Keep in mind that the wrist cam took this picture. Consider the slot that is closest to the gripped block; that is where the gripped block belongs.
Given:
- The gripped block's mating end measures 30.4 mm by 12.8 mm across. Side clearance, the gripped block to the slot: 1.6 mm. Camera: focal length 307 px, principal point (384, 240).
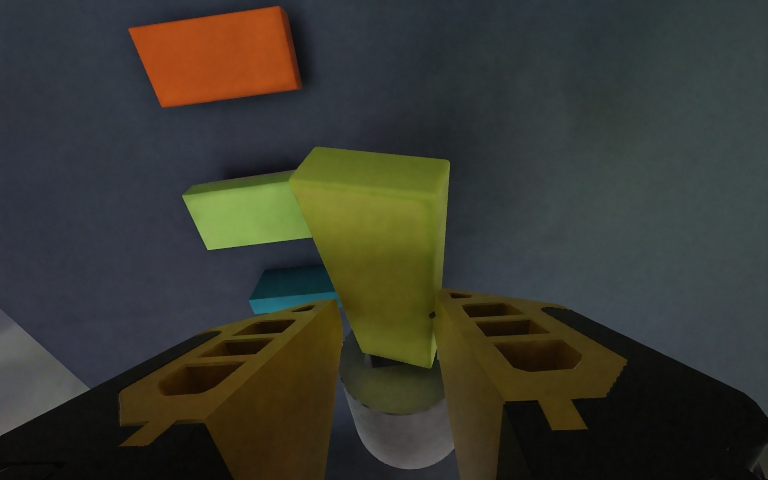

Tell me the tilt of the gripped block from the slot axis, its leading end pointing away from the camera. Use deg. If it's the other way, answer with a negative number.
19
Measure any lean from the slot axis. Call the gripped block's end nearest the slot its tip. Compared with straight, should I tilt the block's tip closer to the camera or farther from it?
Closer to the camera.
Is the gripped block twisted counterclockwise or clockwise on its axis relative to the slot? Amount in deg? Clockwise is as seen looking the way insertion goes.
clockwise, 20°
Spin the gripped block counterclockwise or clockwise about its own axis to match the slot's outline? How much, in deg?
counterclockwise, 20°
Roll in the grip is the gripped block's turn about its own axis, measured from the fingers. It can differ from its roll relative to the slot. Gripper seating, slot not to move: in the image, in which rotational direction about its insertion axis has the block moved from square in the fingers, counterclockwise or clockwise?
Clockwise
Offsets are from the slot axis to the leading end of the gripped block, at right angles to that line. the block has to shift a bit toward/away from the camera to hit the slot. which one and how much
away, 4.4 mm
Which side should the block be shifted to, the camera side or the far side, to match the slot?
The far side, 4.4 mm.
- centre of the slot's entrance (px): (401, 350)
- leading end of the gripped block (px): (399, 347)
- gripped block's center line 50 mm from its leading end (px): (388, 285)
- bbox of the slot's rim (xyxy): [363, 334, 438, 368]
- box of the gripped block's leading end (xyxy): [362, 327, 438, 368]
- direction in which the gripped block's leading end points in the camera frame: [0.11, 0.64, 0.76]
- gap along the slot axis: 7.4 mm
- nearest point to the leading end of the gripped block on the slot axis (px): (399, 339)
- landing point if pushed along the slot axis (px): (401, 359)
